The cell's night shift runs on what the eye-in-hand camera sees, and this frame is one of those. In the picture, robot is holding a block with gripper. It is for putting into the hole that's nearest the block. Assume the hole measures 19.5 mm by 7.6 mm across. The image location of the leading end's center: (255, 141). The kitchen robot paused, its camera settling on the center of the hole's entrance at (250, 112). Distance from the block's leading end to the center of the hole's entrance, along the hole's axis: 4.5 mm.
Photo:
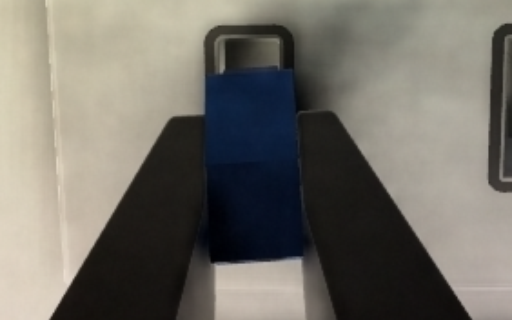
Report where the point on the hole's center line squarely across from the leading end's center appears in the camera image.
(249, 127)
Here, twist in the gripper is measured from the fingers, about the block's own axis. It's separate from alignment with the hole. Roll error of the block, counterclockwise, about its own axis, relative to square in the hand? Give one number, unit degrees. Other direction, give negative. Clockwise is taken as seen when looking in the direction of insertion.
1
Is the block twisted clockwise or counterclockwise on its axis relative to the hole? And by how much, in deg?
Counterclockwise, 3 deg
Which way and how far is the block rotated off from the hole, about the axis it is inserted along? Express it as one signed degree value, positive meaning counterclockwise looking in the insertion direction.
+3°
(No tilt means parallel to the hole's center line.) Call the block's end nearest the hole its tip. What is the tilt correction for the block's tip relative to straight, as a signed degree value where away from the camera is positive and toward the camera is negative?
-11°
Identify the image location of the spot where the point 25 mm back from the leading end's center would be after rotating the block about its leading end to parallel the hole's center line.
(250, 254)
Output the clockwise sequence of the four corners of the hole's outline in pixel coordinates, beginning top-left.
(218, 39), (279, 38), (281, 183), (222, 184)
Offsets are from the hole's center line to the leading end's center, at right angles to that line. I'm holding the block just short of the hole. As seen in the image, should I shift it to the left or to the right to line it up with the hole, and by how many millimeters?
To the left, 1 mm
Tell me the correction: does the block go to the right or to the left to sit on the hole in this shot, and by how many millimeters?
To the left, 1 millimeter
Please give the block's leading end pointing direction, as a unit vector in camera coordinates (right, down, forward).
[-0.01, -0.03, 1.00]
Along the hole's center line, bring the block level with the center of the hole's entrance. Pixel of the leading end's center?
(256, 125)
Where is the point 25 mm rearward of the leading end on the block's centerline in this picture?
(254, 208)
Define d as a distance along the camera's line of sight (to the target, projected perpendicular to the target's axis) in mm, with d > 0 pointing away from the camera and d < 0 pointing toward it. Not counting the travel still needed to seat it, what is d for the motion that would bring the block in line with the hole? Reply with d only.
-2
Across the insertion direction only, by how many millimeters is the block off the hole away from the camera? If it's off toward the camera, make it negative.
+2 mm
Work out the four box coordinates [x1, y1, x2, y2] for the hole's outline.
[218, 38, 281, 184]
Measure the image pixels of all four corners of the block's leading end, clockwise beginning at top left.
(223, 69), (278, 65), (288, 212), (233, 216)
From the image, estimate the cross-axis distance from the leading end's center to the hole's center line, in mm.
2 mm
